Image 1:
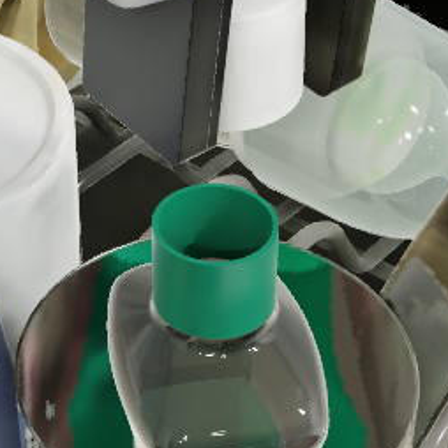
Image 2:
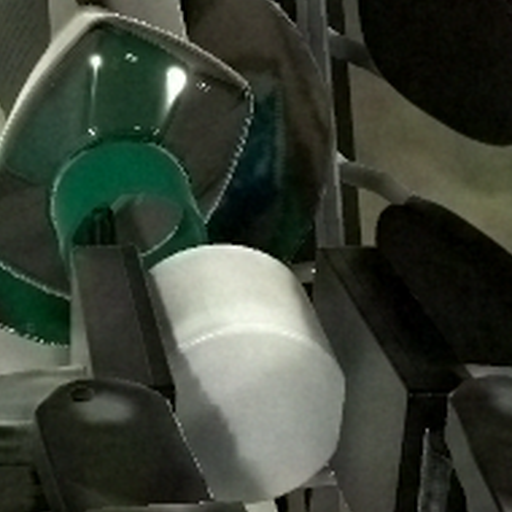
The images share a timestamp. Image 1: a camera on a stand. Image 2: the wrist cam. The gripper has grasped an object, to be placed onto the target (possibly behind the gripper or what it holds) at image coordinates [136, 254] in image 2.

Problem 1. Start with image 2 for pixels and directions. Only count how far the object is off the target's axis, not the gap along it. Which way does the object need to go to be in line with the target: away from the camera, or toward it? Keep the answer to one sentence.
It needs to go away from the camera.

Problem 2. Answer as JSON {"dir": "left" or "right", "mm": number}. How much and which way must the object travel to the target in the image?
{"dir": "left", "mm": 6.3}
